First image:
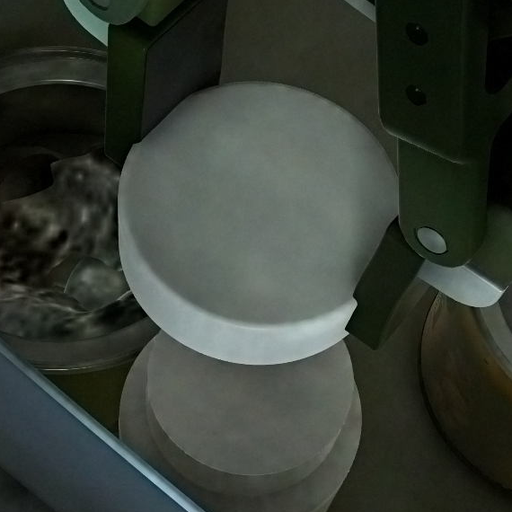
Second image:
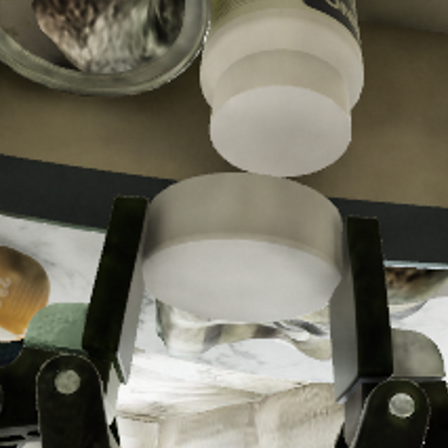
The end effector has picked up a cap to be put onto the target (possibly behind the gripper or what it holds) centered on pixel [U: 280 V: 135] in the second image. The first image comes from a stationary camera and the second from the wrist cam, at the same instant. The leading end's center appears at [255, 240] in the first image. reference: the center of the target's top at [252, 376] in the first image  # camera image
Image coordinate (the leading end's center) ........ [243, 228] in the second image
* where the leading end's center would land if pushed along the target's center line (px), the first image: [239, 323]
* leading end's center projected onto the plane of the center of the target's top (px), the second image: [251, 116]
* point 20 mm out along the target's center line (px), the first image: [261, 336]
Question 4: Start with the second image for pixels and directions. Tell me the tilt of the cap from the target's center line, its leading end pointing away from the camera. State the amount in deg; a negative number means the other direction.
-0.6
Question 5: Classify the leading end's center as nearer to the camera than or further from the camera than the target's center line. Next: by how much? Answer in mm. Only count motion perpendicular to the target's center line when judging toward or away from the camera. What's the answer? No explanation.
nearer, 8.0 mm
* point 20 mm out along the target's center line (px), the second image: [278, 193]
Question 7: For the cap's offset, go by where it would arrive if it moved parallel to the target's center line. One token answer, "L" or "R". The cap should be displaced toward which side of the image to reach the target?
R
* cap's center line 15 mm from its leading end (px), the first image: [264, 200]
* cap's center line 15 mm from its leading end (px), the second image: [239, 284]
